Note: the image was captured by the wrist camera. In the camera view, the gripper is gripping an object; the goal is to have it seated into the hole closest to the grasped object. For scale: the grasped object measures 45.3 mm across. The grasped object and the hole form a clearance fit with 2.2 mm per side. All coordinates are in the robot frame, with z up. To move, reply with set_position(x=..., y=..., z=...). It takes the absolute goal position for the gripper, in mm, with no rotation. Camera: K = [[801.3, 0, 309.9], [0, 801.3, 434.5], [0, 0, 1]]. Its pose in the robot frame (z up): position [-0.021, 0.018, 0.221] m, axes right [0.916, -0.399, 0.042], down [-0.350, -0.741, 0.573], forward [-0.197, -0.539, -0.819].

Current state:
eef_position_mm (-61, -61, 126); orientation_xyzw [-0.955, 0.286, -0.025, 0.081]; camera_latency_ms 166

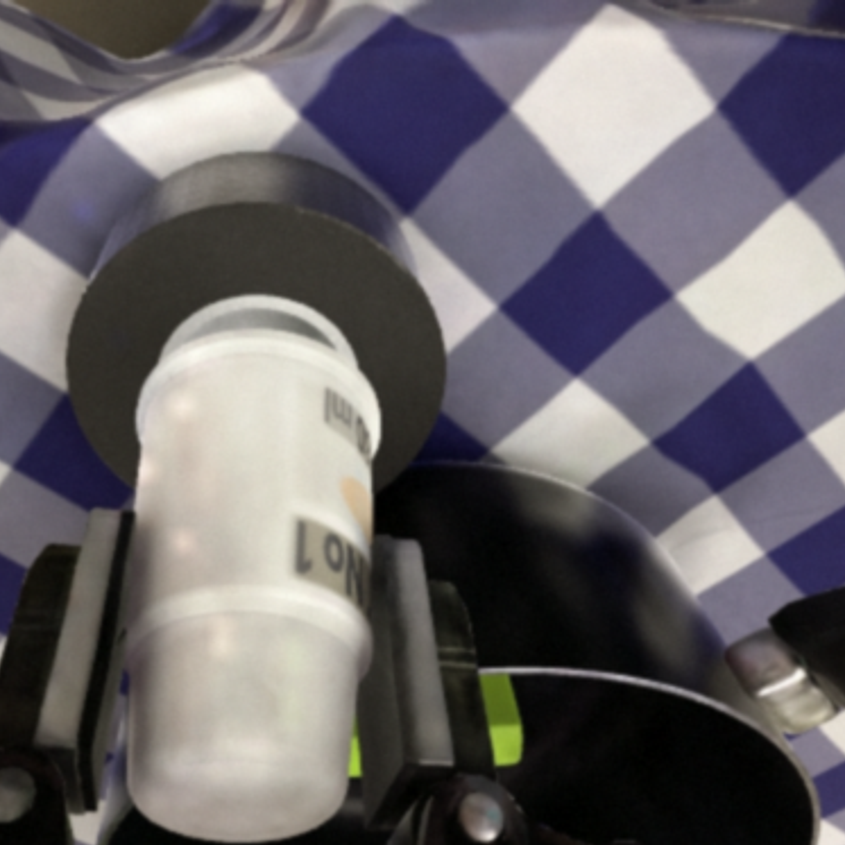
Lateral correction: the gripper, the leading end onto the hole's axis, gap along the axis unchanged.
set_position(x=-76, y=-91, z=126)
